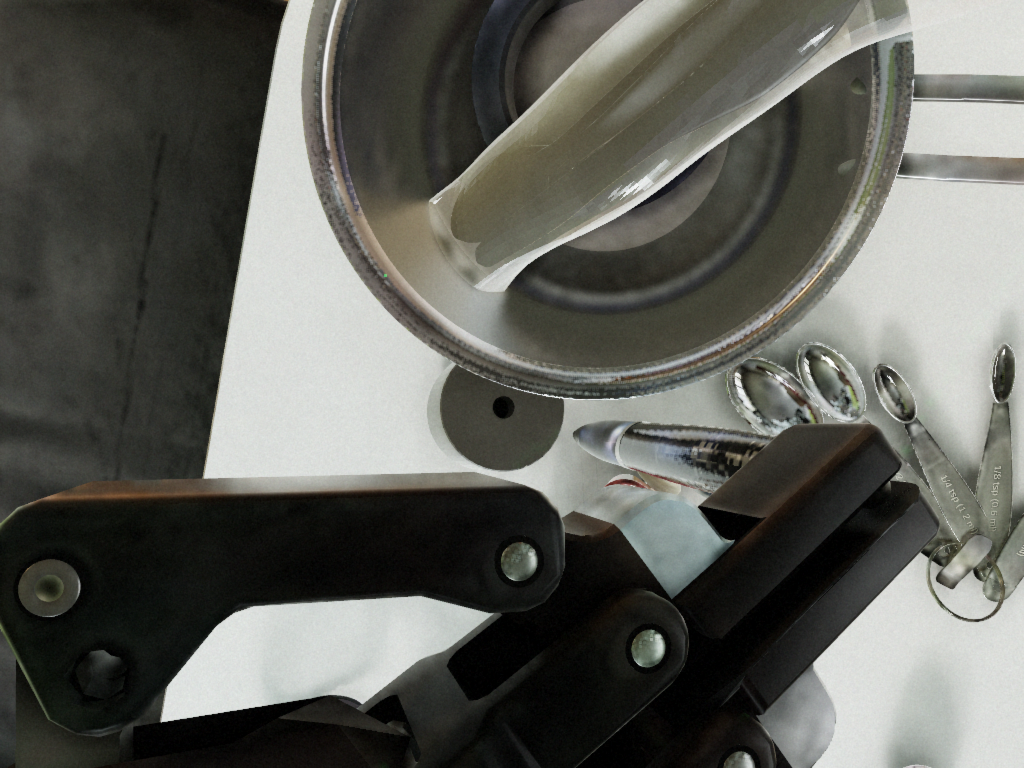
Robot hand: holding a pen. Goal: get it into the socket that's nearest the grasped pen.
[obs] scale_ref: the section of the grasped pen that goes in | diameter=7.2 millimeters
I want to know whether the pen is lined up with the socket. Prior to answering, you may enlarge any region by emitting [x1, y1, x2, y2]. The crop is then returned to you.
[470, 340, 640, 510]
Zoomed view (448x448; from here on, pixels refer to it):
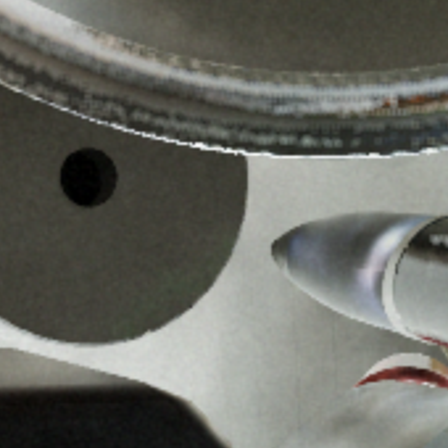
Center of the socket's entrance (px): (88, 177)
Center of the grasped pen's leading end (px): (283, 250)
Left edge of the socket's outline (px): (59, 177)
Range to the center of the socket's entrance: 32.2 cm
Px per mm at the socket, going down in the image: 6.7
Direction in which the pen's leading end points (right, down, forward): [-0.21, 0.01, 0.98]

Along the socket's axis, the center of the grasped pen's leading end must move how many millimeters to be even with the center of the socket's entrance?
Unclear when looking along the axis: probably 56 to 89 mm. A side view would help.
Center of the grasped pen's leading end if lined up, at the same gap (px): (242, 140)
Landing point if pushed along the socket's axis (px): (120, 262)

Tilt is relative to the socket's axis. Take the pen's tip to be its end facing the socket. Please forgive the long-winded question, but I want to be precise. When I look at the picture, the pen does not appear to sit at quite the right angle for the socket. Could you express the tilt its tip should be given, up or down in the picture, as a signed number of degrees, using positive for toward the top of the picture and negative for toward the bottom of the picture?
-4.4°

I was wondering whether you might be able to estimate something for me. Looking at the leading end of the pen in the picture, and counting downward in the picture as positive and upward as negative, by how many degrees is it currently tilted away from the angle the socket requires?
-4.4°

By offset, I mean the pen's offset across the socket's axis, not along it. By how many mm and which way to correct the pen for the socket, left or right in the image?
5 mm left

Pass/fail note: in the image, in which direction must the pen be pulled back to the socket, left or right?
Left

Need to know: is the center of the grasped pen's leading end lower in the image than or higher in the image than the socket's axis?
Lower

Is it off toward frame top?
No

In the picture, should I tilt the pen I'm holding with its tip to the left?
Yes

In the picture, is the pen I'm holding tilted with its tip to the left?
No
